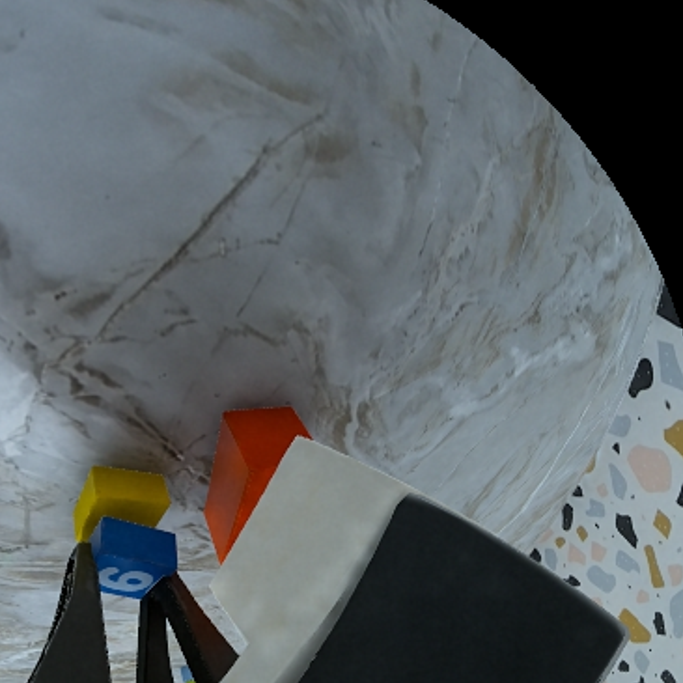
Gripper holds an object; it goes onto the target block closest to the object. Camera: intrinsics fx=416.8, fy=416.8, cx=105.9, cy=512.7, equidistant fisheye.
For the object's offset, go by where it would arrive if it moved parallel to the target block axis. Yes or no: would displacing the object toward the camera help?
Yes
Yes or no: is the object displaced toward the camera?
No
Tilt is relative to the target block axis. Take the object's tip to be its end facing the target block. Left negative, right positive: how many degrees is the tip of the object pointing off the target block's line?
9.6°
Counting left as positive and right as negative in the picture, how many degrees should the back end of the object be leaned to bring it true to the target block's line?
-9.6°
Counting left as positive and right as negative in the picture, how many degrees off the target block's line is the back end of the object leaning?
9.6°
